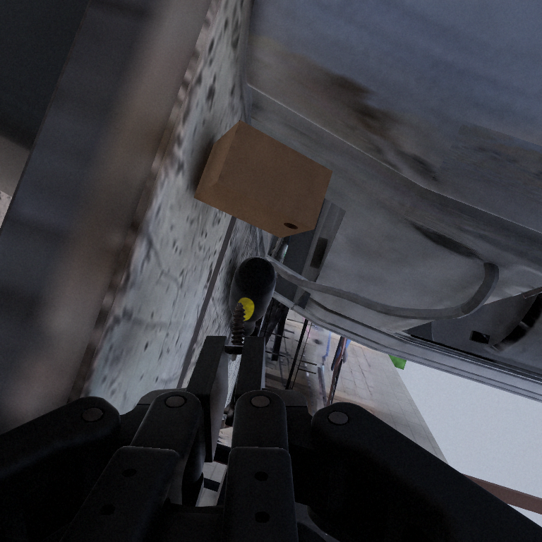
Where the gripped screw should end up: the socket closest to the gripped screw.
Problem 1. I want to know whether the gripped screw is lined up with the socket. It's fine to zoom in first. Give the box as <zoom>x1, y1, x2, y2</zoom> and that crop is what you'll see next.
<zoom>120, 180, 370, 430</zoom>
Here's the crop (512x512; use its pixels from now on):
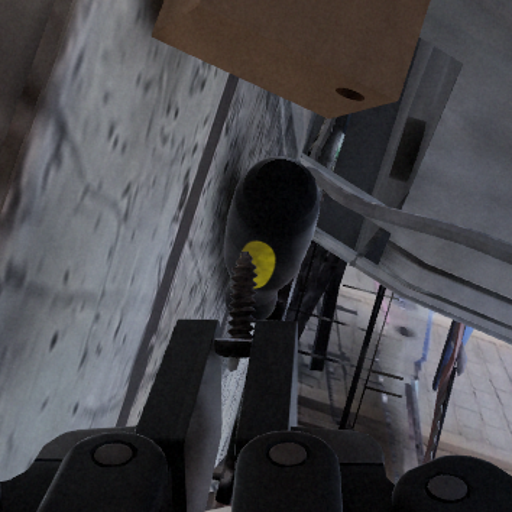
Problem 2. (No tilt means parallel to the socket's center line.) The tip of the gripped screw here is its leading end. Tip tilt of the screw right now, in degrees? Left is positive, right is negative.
+15°
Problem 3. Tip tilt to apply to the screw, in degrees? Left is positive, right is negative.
-15°
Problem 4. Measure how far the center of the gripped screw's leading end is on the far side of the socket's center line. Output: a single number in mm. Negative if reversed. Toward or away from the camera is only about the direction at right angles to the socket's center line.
-2
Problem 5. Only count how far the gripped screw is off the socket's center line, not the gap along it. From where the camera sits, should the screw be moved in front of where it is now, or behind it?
behind
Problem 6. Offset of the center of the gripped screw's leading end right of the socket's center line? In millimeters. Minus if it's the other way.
-8
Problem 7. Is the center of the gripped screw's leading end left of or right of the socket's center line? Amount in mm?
8 mm left
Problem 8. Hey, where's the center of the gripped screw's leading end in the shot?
[245, 251]
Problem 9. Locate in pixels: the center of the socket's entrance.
[350, 94]
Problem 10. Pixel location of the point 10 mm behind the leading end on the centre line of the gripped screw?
[241, 314]
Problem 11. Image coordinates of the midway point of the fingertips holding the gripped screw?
[239, 374]
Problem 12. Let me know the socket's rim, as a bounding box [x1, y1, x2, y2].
[335, 87, 364, 100]
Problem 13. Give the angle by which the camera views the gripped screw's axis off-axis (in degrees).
84
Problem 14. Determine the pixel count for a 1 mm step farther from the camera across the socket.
1.8
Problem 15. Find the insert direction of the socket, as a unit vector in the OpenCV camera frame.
[0.31, -0.93, 0.20]
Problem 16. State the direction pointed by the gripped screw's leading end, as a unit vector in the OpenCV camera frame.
[0.05, -0.98, 0.18]
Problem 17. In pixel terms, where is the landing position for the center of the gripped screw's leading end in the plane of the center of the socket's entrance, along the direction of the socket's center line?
[305, 74]
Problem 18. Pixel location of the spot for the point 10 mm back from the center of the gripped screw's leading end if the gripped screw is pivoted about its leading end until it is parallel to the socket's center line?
[224, 311]
